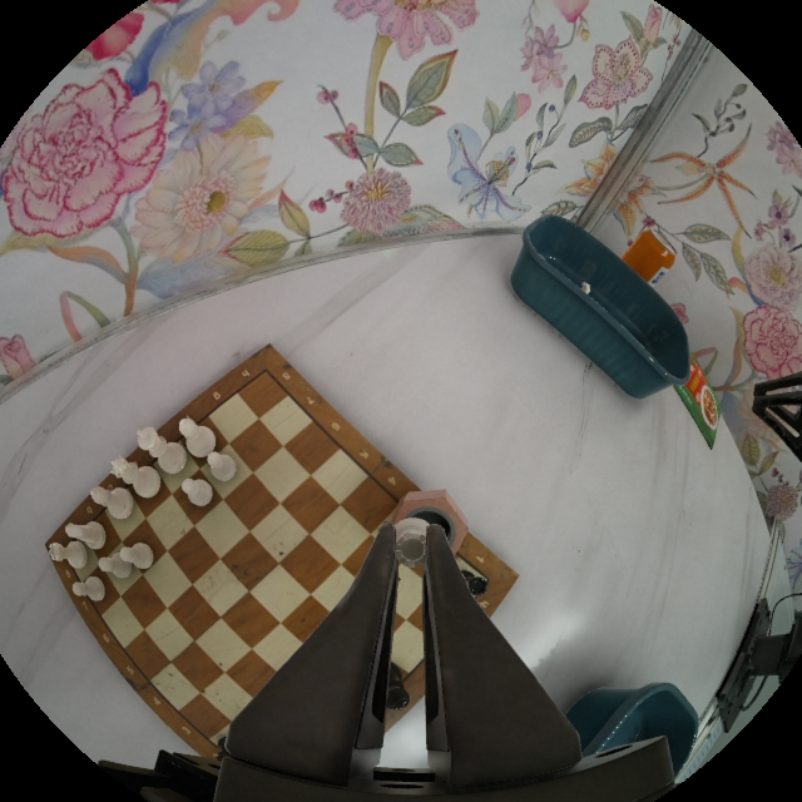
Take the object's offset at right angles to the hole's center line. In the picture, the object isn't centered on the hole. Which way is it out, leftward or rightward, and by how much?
Leftward, 5.3 mm
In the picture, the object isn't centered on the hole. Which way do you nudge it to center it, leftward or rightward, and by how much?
Rightward, 5.3 mm
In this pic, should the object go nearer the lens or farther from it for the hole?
Farther
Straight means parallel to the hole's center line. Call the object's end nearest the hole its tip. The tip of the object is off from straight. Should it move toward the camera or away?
toward
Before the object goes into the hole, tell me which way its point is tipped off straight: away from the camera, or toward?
Away
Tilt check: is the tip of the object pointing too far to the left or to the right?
left
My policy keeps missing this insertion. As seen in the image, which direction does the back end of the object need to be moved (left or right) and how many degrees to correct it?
Left, 2.7 degrees
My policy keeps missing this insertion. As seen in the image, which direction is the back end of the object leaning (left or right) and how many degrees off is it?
Right, 2.7 degrees
